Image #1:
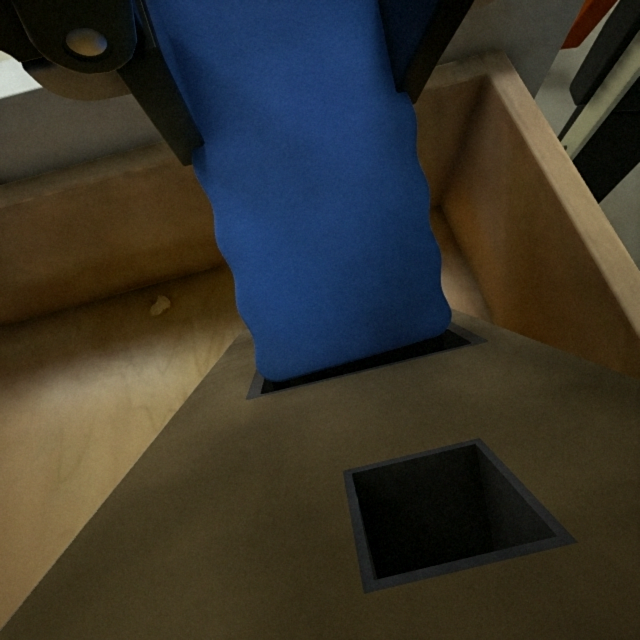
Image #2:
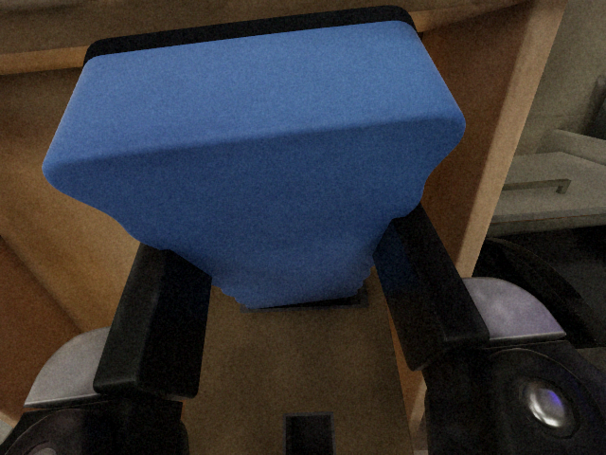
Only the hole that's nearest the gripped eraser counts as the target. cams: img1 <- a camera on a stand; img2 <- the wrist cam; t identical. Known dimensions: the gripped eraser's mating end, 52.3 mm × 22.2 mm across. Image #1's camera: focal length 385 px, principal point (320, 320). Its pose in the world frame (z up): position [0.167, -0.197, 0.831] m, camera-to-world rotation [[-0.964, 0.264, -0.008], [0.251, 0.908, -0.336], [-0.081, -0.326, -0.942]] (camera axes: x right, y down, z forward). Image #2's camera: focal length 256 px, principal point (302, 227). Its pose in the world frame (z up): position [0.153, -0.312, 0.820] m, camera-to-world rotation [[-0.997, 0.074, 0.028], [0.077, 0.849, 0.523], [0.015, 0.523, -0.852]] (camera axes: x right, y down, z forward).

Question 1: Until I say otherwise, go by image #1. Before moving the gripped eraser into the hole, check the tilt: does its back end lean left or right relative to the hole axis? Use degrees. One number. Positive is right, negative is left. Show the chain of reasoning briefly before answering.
Leading end at (352, 349)
50 mm back along its center line: (306, 165)
If it were straight, that would be at (310, 166)
The difference has a component of 3.5 px left
At about 3.94 px/mm, that's 3.5 / 3.94 = 0.9 mm
Its back end leans asin(0.9 / 50) = 1° that way, so its leading end points right
So: -1
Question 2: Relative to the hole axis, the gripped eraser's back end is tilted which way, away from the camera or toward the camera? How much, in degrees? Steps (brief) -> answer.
If it were straight, the gripped eraser would be seen about 74° from end-on
It's seen about 72° from end-on
Its back end leans 74 - 72 = 2° toward the camera, so its leading end points away from the camera
So: Toward, 2°
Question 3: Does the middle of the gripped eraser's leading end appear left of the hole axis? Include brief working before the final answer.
Leading end at (352, 349), hole at (359, 355)
Gap along the axis ≈ 2.2 mm
Pushed straight in, it lands at (354, 357)
Its miss has a component of 5.2 px left
Scale that way ≈ 3.56 px/mm
Offset = 5.2 / 3.56 = 1.5 mm
So: Yes
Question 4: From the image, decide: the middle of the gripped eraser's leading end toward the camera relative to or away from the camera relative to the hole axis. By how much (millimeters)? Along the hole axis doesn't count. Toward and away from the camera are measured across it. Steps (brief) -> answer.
Image #1: leading end at (352, 349), hole at (359, 355)
Image #2: leading end at (300, 280), hole at (303, 281)
Let g be the gap along the axis, d the offset away from image #1's camera, and s the offset to the right in image #1
s ≈ -1.5 mm
In image #1 it looks 2.0 mm out along the axis: 0.96 g + 0.29 d = 2.0
In image #2 it looks 0.4 mm out along the axis: 0.29 g + 0.95 d - 0.13 s = 0.4
Solving: g = 2.2 mm, d = -0.5 mm
So: Toward, 0.5 mm
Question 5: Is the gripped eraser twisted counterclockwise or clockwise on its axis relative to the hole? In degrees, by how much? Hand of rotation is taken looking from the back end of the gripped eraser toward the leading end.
Counterclockwise, 4°
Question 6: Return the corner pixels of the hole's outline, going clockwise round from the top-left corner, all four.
(267, 365), (439, 324), (474, 343), (258, 395)
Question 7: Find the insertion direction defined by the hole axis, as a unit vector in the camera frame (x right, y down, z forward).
[0.23, 0.96, 0.18]
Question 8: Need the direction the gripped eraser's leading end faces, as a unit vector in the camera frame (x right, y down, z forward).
[0.25, 0.94, 0.22]
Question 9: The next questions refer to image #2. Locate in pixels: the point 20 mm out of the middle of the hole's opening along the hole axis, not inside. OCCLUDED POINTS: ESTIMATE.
(301, 267)
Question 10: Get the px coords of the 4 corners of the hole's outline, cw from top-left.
(249, 259), (355, 255), (362, 304), (246, 309)
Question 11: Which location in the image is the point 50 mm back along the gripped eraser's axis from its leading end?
(290, 241)
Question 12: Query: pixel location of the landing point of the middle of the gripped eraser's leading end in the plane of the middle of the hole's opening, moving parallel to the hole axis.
(300, 281)
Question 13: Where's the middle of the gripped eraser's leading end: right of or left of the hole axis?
Left
